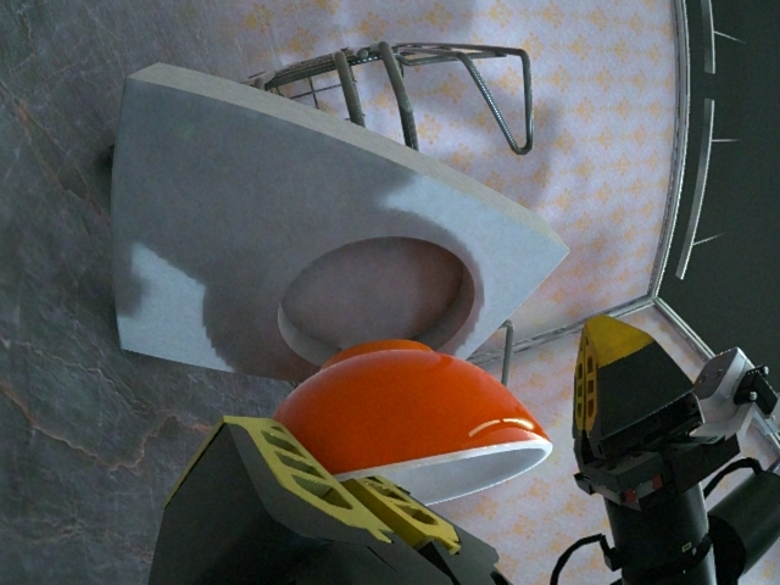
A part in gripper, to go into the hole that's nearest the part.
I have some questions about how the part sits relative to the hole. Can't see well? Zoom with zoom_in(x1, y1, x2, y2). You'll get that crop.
zoom_in(160, 125, 620, 585)
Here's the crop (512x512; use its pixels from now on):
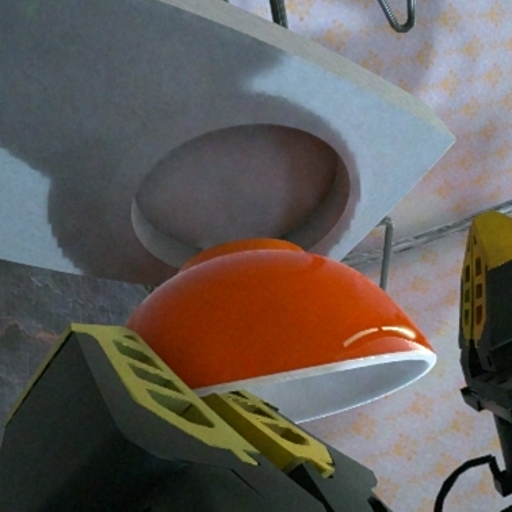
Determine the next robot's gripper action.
Tilt the part's back end 3 degrees to the near side, pivoting on its leading end. Move the part 5.2 mm right and 21.1 mm to the near side. Then push it straight in.
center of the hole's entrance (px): (244, 214)
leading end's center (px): (243, 274)
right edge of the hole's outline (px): (349, 192)
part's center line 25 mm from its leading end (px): (253, 331)
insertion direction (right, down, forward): [-0.19, -0.70, 0.69]
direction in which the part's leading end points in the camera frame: [-0.17, -0.74, 0.65]
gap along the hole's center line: 12.9 mm
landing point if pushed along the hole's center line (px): (238, 248)
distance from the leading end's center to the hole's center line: 21.8 mm
